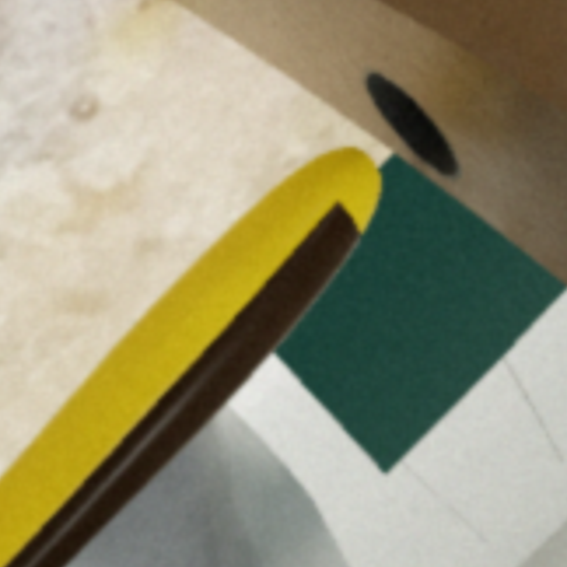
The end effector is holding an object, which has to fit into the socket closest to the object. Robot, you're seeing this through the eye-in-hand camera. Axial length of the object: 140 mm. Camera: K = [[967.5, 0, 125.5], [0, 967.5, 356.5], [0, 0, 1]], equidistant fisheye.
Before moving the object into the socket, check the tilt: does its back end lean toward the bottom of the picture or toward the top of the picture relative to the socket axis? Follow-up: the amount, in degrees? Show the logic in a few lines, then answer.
Leading end at [368, 161]
30 mm back along its center line: [139, 408]
If it were straight, that would be at [126, 390]
The difference has a component of 21.6 px toward the bottom of the picture
At about 11.36 px/mm, that's 21.6 / 11.36 = 1.9 mm
Its back end leans asin(1.9 / 30) = 4° that way, so its leading end points toward the top of the picture
So: down, 4 degrees
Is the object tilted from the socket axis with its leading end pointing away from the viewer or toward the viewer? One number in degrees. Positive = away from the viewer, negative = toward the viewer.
7
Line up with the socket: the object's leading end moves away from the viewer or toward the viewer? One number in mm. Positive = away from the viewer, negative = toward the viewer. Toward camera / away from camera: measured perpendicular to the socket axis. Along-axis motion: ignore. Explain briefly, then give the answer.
Leading end at [368, 161], socket at [411, 125]
Gap along the axis ≈ 5.4 mm
Pushed straight in, it lands at [409, 122]
Its miss has a component of 0.6 px toward the viewer
Scale that way ≈ 2.86 px/mm
Offset = 0.6 / 2.86 = 0.2 mm
So: 0.2
